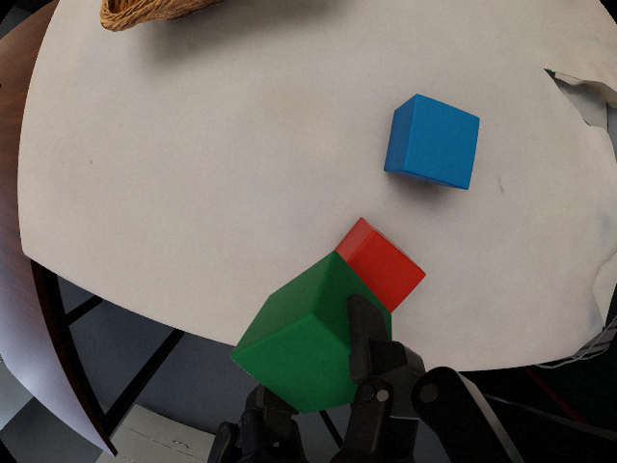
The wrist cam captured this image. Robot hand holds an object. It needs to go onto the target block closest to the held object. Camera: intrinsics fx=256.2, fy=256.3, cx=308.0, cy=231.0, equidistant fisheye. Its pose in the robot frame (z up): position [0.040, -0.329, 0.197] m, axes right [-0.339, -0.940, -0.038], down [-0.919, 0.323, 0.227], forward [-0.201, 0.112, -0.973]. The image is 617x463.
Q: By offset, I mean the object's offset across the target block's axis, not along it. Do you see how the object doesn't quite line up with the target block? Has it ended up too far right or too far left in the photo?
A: It's ended up too far left.
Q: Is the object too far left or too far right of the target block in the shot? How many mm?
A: Left, 30.9 mm
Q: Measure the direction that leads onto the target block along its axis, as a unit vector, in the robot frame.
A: [0.00, 0.00, -1.00]
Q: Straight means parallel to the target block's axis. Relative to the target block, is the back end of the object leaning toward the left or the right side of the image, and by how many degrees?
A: Toward the left side, 14 degrees
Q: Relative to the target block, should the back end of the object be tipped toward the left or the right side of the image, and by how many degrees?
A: Toward the right side, 14 degrees
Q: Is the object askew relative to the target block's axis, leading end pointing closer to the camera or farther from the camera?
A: Closer
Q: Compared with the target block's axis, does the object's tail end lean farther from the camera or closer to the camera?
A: Farther
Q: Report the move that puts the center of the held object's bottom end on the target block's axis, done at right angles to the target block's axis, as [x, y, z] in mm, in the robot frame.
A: [-8.8, -30.7, 0.0]
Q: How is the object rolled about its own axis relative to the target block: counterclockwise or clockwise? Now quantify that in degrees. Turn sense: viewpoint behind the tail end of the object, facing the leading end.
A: Clockwise, 11°
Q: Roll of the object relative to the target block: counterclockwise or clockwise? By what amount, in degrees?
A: Clockwise, 11°
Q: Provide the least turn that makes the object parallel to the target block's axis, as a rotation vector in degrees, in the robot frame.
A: [14, 3, 0]
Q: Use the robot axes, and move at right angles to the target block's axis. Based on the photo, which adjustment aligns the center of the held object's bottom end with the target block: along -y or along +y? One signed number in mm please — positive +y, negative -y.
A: -30.7
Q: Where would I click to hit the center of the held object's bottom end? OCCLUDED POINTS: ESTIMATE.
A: (329, 305)
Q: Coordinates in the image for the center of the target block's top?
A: (377, 282)
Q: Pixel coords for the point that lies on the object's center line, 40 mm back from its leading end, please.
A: (311, 360)
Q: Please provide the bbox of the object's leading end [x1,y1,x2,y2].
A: [268, 248, 392, 348]
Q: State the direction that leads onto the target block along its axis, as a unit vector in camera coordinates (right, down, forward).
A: [0.04, -0.23, 0.97]
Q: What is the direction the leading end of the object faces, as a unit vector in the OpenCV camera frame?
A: [0.24, -0.35, 0.90]
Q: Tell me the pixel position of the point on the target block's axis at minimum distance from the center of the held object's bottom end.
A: (386, 301)
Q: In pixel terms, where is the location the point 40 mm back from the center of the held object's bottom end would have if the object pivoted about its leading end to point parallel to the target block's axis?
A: (332, 352)
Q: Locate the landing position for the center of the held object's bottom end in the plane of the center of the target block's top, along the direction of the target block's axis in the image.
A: (327, 286)
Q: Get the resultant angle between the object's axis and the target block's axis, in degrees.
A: 14°
